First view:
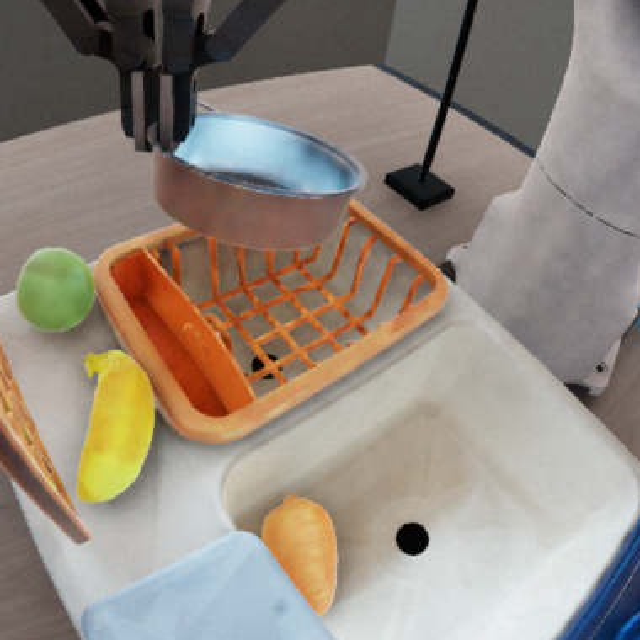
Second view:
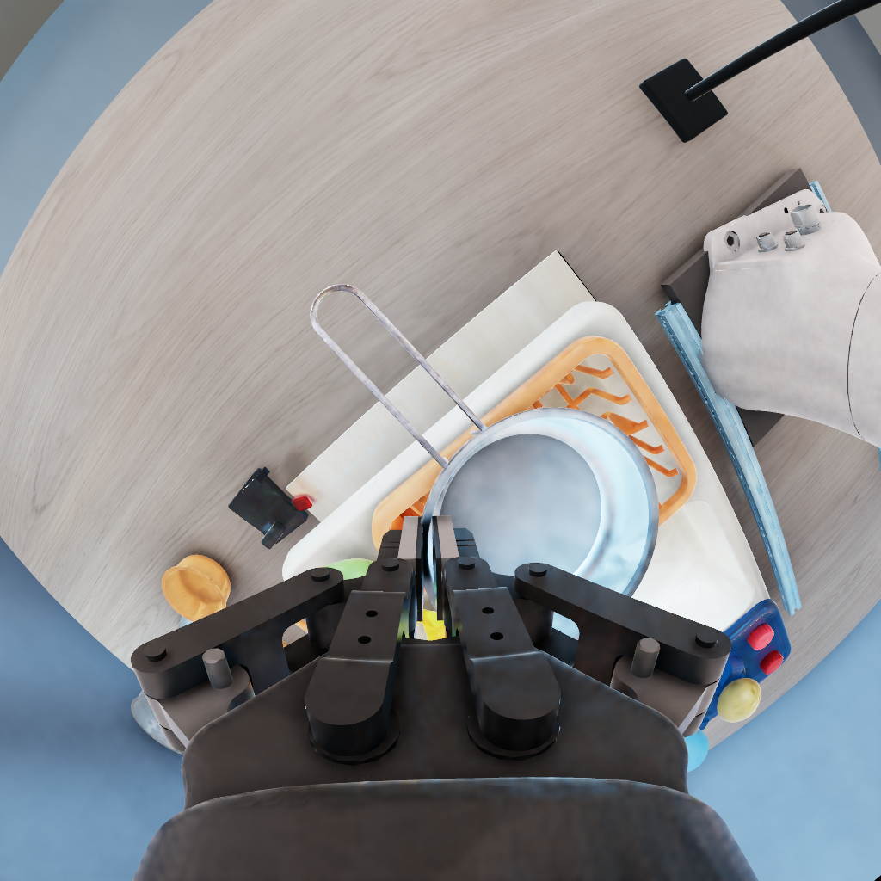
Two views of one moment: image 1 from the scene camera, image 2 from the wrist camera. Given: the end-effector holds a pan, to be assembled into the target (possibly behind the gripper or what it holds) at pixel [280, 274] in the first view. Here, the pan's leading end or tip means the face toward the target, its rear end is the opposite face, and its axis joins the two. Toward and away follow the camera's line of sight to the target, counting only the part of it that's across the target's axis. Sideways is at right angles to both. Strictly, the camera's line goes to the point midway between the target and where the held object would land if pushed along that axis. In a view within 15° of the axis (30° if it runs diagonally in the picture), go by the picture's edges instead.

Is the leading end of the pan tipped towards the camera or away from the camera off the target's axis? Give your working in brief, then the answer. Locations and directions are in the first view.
Leading end at [245, 204]
20 mm back along its center line: [254, 164]
If it were straight, that would be at [248, 167]
The difference has a component of 5.0 px away from the camera
At about 1.18 px/mm, that's 5.0 / 1.18 = 4.2 mm
Its rear end leans asin(4.2 / 20) = 12° that way, so its leading end points towards the camera
Final answer: Towards
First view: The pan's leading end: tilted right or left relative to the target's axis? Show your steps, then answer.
Leading end at [245, 204]
20 mm back along its center line: [254, 164]
If it were straight, that would be at [248, 167]
The difference has a component of 5.5 px right
At about 2.26 px/mm, that's 5.5 / 2.26 = 2.4 mm
Its rear end leans asin(2.4 / 20) = 7° that way, so its leading end points left
Final answer: Left
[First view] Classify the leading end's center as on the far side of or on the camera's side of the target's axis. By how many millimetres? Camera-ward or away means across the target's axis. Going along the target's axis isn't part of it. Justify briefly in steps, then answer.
The first view: leading end at [245, 204], target at [280, 274]
The second view: leading end at [525, 520], target at [550, 512]
Let g be the gap along the axis, d the offset away from the first view's camera, and s the offset to the right in the first view
s ≈ -20.4 mm
In the first view it looks 29.4 mm out along the axis: 0.72 g + 0.69 d + 0.04 s = 29.4
In the second view it looks -2.6 mm out along the axis: 0.54 g - 0.73 d + 0.42 s = -2.6
Solving: g = 29.1 mm, d = 13.4 mm
Final answer: 13.4 mm to the far side
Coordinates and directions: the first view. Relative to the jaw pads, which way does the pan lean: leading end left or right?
Left
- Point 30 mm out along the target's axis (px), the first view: [288, 225]
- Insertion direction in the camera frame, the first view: [-0.06, 0.72, 0.69]
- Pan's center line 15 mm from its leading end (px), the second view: [537, 530]
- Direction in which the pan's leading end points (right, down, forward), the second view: [-0.16, -0.10, 0.98]
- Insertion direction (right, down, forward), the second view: [-0.04, -0.32, 0.95]
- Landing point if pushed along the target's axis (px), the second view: [512, 492]
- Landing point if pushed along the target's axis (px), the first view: [241, 250]
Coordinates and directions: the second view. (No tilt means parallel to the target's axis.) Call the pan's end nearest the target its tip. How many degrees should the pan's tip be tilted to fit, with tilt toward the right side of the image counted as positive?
12°
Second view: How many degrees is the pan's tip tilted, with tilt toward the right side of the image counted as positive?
-12°
